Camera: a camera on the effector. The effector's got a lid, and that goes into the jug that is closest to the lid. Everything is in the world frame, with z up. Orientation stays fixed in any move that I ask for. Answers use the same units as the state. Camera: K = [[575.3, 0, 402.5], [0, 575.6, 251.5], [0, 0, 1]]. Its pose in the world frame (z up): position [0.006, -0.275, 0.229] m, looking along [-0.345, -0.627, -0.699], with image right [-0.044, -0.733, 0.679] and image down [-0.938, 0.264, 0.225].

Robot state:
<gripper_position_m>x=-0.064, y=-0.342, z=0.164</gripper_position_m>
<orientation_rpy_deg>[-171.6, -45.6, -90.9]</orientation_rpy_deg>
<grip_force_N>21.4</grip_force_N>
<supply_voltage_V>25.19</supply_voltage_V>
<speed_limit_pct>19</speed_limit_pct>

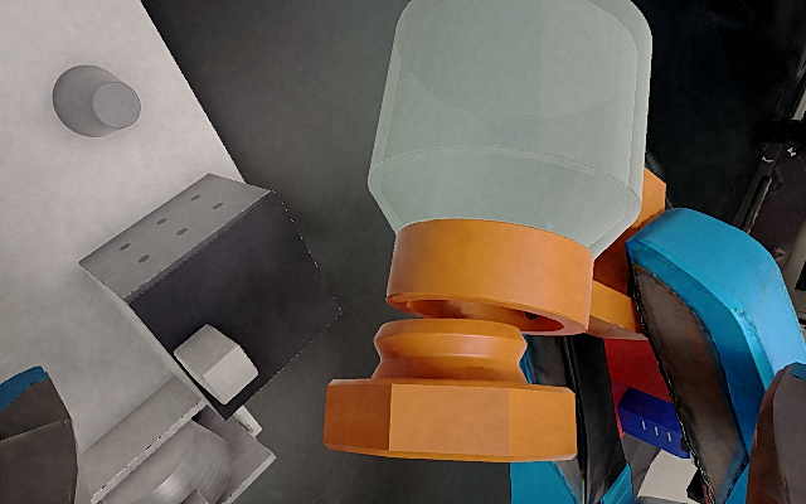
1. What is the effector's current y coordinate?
-0.342 m
